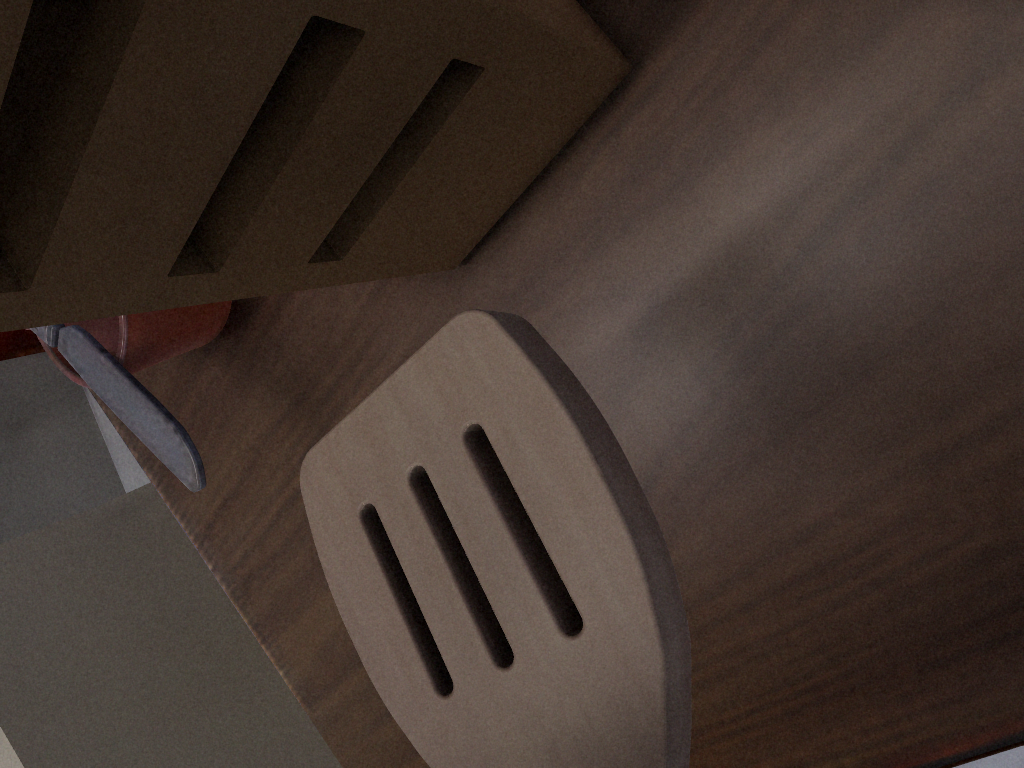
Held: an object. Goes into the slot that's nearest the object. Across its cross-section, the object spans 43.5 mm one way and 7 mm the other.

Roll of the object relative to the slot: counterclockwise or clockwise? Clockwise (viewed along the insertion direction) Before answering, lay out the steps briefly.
Across its leading end, its midline runs from [315, 459] to [485, 300]
Matched to the slot, that would run from [321, 458] to [479, 300]
So it's rolled about 3° clockwise
Answer: Clockwise

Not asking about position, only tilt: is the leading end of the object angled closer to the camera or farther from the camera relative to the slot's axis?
Farther

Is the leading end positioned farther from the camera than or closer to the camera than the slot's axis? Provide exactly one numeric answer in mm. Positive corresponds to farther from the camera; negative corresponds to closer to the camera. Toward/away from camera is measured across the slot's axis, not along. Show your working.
Leading end at [391, 388], slot at [257, 165]
Gap along the axis ≈ 36.7 mm
Pushed straight in, it lands at [237, 173]
Its miss has a component of 4.1 px closer to the camera
Scale that way ≈ 4.57 px/mm
Offset = 4.1 / 4.57 = 0.9 mm
Answer: -0.9

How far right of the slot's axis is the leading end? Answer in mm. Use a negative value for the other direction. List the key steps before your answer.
Leading end at [391, 388], slot at [257, 165]
Gap along the axis ≈ 36.7 mm
Pushed straight in, it lands at [237, 173]
Its miss has a component of 21.1 px left
Scale that way ≈ 7.44 px/mm
Offset = 21.1 / 7.44 = 2.8 mm
Answer: -2.8

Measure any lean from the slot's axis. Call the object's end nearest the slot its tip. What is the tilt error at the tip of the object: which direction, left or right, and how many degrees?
Right, 9°

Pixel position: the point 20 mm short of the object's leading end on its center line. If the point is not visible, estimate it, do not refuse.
[460, 529]

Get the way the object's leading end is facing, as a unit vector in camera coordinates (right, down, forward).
[-0.46, -0.83, 0.31]
